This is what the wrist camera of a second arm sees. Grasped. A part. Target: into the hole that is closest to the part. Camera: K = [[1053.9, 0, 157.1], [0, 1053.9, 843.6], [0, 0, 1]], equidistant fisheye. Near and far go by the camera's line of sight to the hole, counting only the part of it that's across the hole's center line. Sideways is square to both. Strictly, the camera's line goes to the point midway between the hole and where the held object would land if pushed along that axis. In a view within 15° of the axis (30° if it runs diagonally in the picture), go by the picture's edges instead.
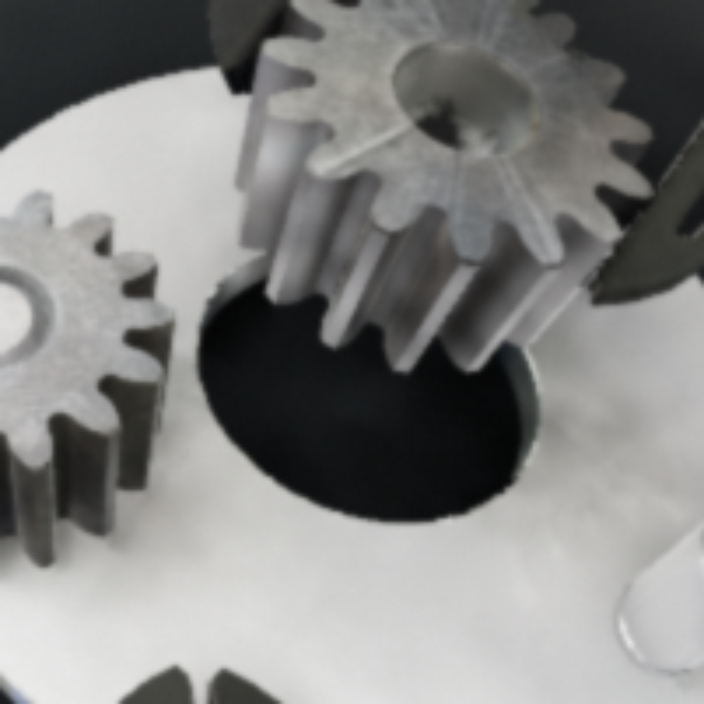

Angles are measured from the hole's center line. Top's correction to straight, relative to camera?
10.5° away from the camera.
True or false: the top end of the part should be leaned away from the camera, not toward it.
True
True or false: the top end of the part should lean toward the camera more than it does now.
False
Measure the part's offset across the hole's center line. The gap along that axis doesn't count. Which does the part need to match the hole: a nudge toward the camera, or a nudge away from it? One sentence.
It needs a nudge toward the camera.
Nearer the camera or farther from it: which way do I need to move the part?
Nearer the camera.
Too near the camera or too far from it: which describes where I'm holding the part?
Too far from it.
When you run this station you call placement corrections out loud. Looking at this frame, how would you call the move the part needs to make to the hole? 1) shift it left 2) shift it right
2
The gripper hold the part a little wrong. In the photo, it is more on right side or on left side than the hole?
Left side
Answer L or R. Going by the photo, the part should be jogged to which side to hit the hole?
R
